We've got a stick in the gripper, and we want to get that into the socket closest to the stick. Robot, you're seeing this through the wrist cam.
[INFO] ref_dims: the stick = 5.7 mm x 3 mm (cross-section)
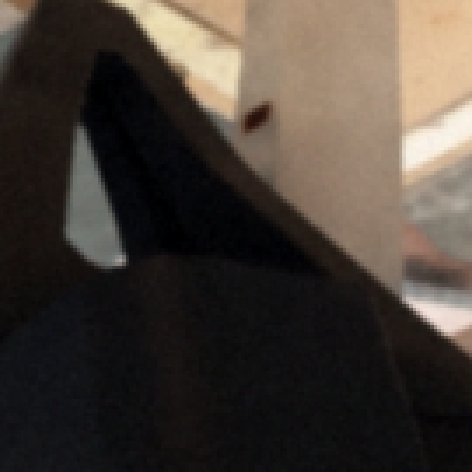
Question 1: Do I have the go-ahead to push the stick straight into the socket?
Not yet. Swing the stick's tail end 5° toward the bottom of the picture and 5° to the near side, pivoting on its leading end. Twist it 16° clockwise, as seen from its tail end. Move the stick 1 mm to the far side. Then guide it straight in.

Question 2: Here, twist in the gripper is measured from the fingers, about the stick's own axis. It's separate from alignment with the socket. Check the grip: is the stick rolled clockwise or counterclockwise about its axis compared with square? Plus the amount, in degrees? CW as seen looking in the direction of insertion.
Hard to tell from this view: probably between 23° clockwise and 23° counterclockwise. A closer look or another angle would help.
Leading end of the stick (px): [178, 84]
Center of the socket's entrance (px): [256, 118]
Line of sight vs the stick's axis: 69°
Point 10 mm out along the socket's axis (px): [207, 96]

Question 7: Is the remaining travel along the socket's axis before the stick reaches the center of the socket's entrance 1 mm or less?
No
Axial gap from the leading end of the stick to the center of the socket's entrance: 16 mm
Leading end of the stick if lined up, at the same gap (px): [177, 82]
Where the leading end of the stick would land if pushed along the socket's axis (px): [257, 120]
